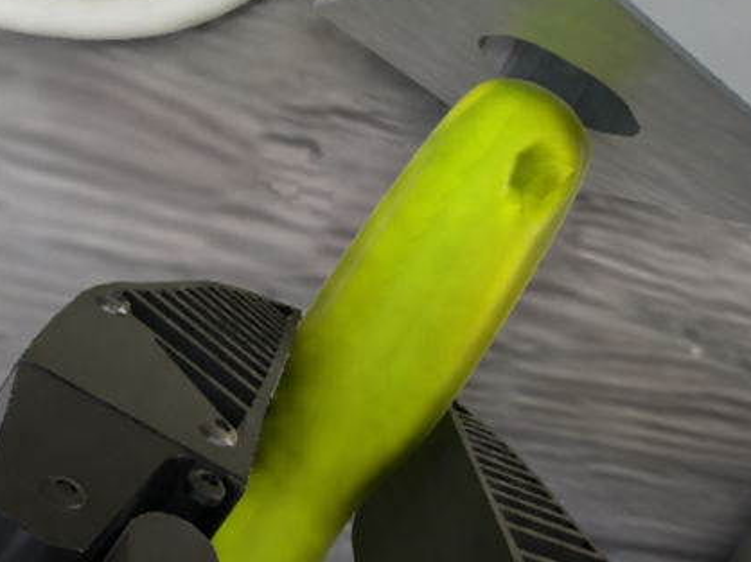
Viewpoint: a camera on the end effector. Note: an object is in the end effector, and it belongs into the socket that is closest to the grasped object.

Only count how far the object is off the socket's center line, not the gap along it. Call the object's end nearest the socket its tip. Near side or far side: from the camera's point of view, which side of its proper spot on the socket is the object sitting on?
Far side

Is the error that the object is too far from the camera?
Yes

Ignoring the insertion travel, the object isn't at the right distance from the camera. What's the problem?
It's too far from the camera.

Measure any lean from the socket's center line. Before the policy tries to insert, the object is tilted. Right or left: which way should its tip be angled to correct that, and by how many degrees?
Left, 2.6 degrees

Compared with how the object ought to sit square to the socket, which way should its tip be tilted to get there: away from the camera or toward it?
Away from the camera

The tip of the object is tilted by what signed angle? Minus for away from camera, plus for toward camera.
+5.3°

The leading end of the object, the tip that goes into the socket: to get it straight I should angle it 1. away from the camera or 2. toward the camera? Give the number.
1
